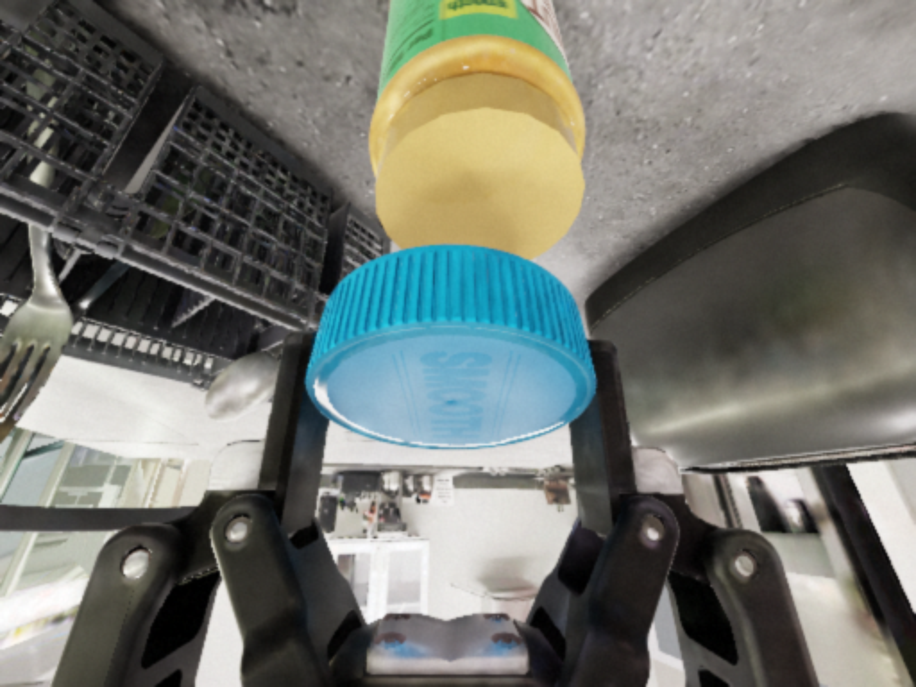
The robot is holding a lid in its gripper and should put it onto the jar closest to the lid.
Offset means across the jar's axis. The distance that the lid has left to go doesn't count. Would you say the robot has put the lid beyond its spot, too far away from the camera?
Yes

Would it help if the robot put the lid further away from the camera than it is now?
No

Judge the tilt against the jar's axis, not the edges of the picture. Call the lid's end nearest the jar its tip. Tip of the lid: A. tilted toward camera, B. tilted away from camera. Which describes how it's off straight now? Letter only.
B

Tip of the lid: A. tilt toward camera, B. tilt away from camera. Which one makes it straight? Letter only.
A

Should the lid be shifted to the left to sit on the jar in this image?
No

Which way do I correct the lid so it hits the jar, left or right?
right
